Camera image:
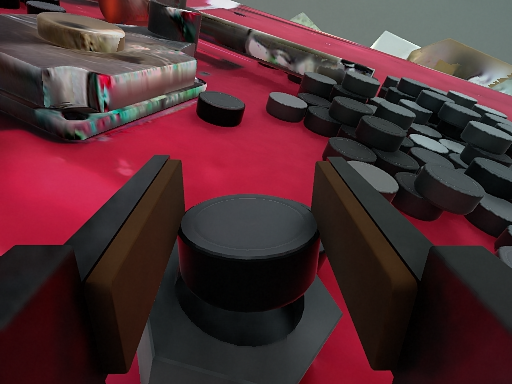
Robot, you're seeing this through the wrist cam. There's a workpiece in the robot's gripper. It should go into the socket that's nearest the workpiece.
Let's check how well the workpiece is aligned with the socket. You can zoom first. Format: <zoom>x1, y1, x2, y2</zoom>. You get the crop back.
<zoom>150, 164, 370, 384</zoom>
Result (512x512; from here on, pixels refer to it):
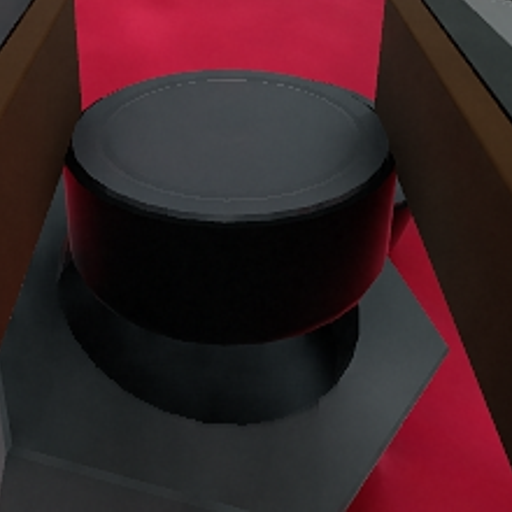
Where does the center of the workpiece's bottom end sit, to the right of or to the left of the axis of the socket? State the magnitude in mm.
right, 0.3 mm
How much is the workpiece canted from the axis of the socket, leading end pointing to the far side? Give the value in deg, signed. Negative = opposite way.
-8
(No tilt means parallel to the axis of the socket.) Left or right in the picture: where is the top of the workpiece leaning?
Left
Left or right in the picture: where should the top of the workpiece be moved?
Right
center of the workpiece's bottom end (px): (230, 240)
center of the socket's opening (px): (213, 278)
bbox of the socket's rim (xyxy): [56, 172, 359, 424]
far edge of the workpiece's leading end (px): (261, 166)
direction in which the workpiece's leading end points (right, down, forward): [-0.02, 0.93, 0.37]
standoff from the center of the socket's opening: 6.2 mm
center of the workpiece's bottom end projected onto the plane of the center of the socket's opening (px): (216, 277)
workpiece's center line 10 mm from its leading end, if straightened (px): (253, 174)
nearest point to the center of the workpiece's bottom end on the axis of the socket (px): (226, 241)
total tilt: 18 degrees
